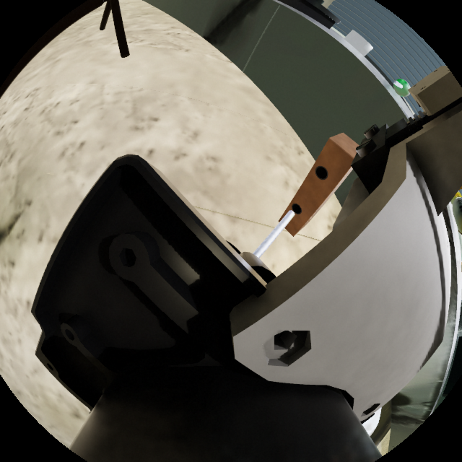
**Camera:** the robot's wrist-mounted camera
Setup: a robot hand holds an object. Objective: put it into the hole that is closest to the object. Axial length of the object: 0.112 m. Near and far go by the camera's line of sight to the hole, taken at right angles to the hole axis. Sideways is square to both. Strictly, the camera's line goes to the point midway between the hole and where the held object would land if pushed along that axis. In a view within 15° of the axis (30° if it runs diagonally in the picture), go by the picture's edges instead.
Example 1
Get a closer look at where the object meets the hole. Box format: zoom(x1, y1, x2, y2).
zoom(240, 160, 340, 260)
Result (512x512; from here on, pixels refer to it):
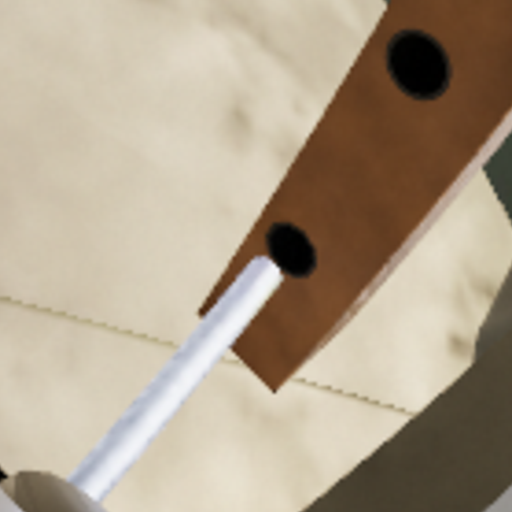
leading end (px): (267, 270)
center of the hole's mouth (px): (291, 250)
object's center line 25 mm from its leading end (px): (187, 369)
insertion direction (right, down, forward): [0.76, -0.51, 0.41]
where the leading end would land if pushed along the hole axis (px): (296, 246)
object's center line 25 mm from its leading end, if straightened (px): (172, 346)
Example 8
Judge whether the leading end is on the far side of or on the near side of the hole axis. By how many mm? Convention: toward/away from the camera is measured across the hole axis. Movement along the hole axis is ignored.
2 mm to the near side
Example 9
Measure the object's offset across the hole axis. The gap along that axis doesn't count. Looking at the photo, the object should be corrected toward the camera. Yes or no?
No
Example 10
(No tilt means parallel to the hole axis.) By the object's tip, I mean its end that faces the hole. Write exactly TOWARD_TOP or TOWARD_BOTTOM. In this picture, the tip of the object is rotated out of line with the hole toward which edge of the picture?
TOWARD_TOP
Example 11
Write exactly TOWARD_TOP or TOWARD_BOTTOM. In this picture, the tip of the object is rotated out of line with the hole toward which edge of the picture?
TOWARD_TOP
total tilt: 10 degrees
